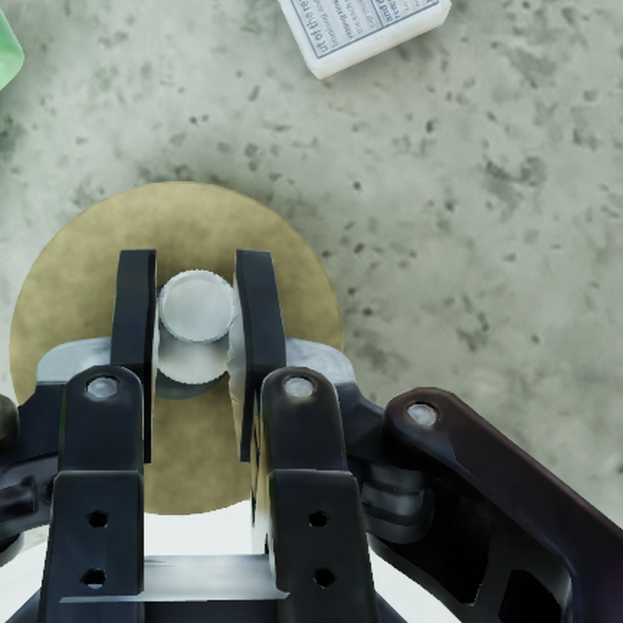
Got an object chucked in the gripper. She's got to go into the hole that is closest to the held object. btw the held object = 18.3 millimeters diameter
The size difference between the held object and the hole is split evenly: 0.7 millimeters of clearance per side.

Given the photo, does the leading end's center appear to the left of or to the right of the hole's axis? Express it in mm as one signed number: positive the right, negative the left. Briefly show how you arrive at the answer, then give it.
Leading end at (193, 342), hole at (177, 341)
Gap along the axis ≈ 3.2 mm
Pushed straight in, it lands at (193, 343)
Its miss has a component of 16.0 px to the right
Scale that way ≈ 4.85 px/mm
Offset = 16.0 / 4.85 = 3.3 mm
Answer: +3.3

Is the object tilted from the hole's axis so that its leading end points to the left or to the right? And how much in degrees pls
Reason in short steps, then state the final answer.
Leading end at (193, 342)
10 mm back along its center line: (195, 324)
If it were straight, that would be at (193, 335)
The difference has a component of 2.2 px to the right
At about 5.17 px/mm, that's 2.2 / 5.17 = 0.4 mm
Its tail end leans asin(0.4 / 10) = 2° that way, so its leading end points to the left
Answer: left, 2°

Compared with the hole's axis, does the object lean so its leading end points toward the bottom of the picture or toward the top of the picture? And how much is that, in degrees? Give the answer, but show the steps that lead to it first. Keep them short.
Leading end at (193, 342)
10 mm back along its center line: (195, 324)
If it were straight, that would be at (193, 335)
The difference has a component of 11.1 px toward the top of the picture
At about 5.15 px/mm, that's 11.1 / 5.15 = 2.2 mm
Its tail end leans asin(2.2 / 10) = 13° that way, so its leading end points toward the bottom of the picture
Answer: down, 13°
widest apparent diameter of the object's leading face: 90 px
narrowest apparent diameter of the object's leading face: 84 px
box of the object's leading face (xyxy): [148, 300, 238, 384]
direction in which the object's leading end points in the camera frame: [-0.08, 0.45, 0.89]
